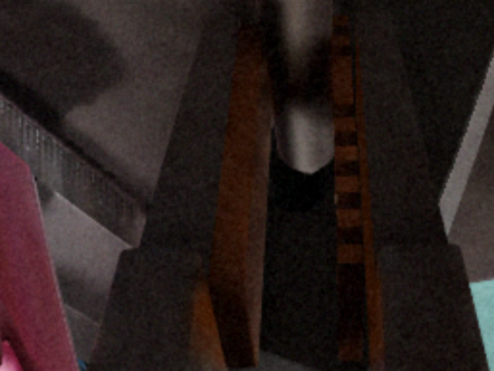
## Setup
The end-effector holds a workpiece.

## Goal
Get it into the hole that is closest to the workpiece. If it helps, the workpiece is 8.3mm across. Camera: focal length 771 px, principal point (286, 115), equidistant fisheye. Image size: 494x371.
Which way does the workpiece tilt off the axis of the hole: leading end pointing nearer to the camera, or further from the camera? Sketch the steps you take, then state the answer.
If it were straight, the workpiece would be seen about 38° from end-on
It's seen about 31° from end-on
Its rear end leans 38 - 31 = 7° nearer to the camera, so its leading end points further from the camera
Answer: further
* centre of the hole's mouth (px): (297, 187)
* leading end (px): (308, 167)
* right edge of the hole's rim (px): (328, 184)
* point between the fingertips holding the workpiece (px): (300, 66)
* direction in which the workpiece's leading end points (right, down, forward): [0.07, 0.57, 0.82]
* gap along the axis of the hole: 4.8 mm
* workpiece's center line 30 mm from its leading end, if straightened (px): (297, 11)
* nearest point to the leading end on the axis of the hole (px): (296, 168)
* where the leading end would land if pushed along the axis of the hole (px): (310, 186)
